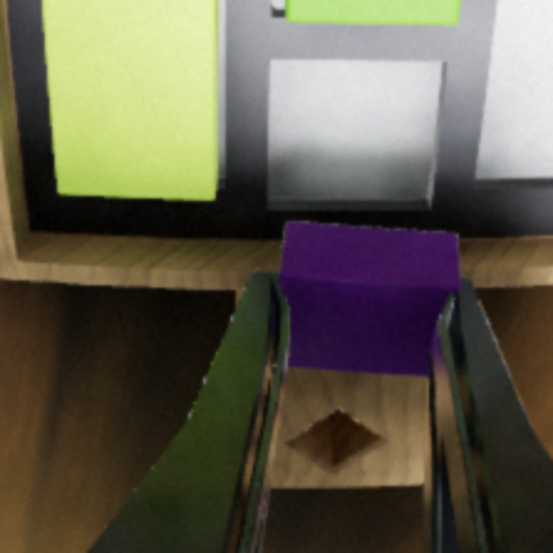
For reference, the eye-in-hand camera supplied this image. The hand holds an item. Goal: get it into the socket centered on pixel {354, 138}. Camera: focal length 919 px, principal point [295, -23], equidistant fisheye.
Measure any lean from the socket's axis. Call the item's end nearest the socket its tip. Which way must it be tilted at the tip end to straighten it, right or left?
left

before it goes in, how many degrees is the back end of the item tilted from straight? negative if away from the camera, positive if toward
-15°

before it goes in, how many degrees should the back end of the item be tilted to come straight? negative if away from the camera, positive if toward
+15°

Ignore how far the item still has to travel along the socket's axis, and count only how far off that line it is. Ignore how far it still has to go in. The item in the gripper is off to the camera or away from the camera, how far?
Away from the camera, 17.6 mm.

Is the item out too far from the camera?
Yes

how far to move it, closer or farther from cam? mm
closer, 17.6 mm
